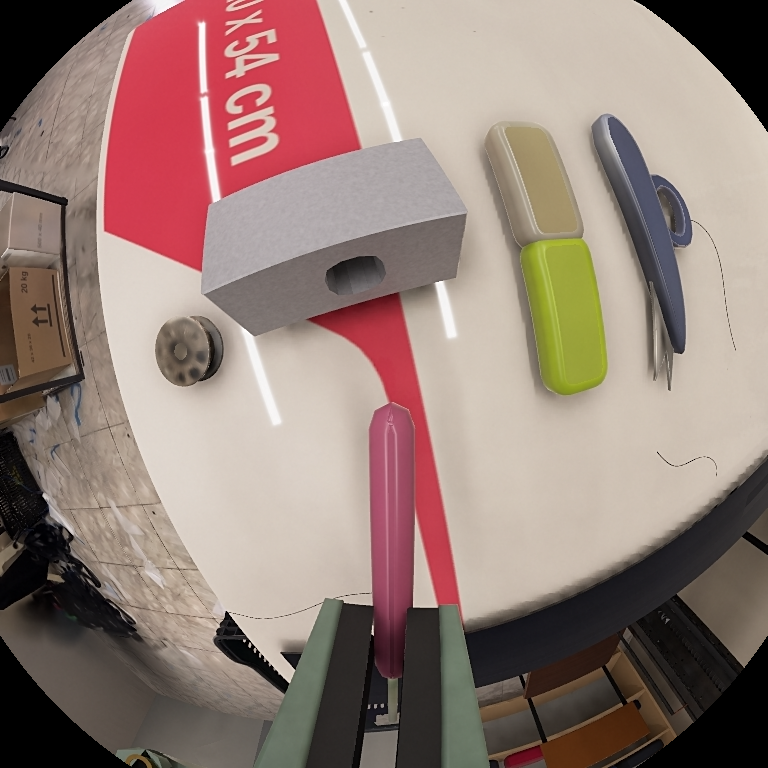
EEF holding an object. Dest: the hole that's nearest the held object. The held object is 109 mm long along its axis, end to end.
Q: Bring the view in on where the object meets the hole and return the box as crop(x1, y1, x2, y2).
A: crop(200, 170, 660, 630)
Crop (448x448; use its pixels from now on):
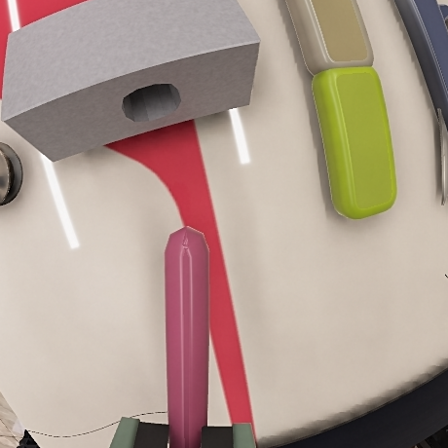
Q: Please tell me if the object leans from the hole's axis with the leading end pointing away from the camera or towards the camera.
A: Towards
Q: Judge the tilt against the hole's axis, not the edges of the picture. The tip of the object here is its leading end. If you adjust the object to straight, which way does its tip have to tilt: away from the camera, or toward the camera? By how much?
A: Away from the camera, 12.6 degrees
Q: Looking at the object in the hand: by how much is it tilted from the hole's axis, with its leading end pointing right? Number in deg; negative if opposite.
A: 14.3
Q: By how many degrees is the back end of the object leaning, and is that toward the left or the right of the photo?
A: 14.3°, toward the left.
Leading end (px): (186, 226)
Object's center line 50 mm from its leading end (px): (188, 420)
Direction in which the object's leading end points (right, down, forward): [-0.01, -1.00, 0.04]
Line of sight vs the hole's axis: 54.8 degrees
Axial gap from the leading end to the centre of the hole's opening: 33.2 mm
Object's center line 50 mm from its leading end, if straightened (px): (242, 435)
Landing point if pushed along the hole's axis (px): (153, 103)
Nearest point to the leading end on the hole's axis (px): (184, 226)
